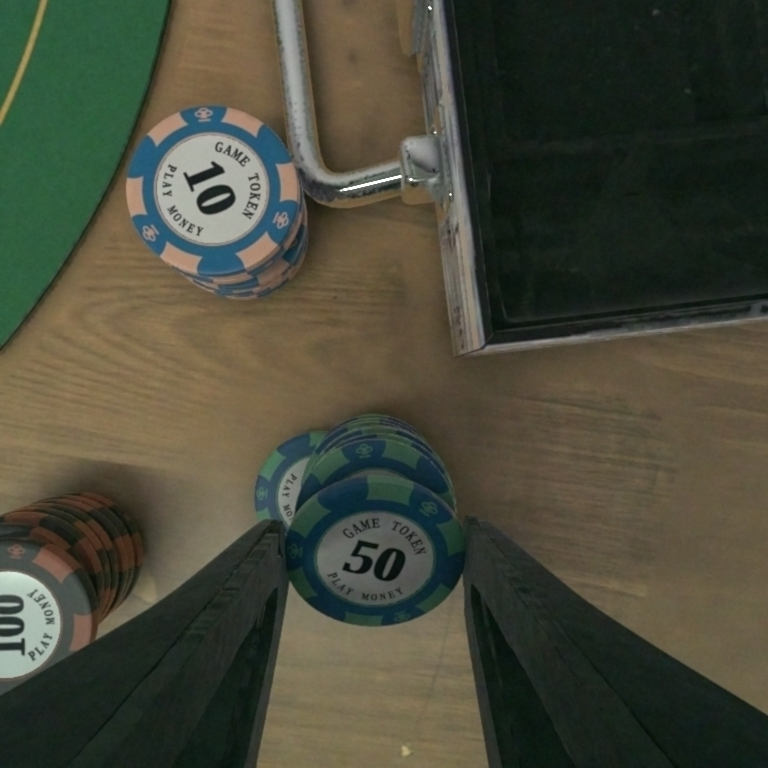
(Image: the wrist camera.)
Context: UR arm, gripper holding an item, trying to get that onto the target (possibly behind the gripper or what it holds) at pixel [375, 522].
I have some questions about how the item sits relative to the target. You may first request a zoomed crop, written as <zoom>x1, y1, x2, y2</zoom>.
<zoom>190, 380, 570, 760</zoom>
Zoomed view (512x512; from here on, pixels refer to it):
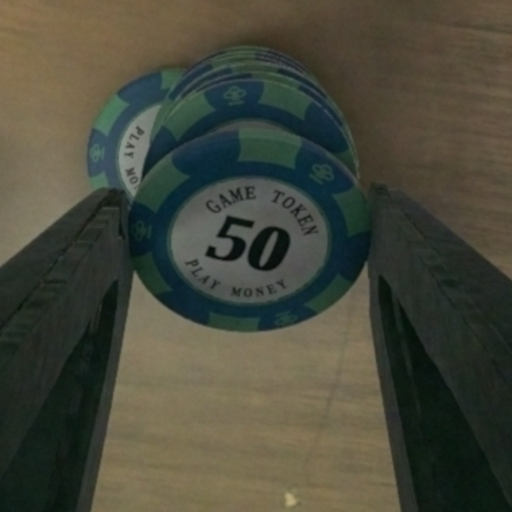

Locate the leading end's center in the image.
[249, 229]

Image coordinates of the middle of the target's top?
[249, 192]

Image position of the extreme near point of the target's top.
[248, 80]

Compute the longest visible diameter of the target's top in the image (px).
223 px

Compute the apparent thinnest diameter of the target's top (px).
219 px

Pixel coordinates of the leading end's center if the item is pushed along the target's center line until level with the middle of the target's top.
[249, 213]

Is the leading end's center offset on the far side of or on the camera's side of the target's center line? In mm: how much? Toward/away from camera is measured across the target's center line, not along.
Far side, 3.8 mm

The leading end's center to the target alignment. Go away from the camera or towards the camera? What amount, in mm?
Towards, 3.8 mm

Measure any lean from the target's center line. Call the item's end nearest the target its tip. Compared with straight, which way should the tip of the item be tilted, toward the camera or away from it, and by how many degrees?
Away from the camera, 20°

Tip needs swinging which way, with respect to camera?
Away from the camera.

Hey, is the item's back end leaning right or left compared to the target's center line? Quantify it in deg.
0°
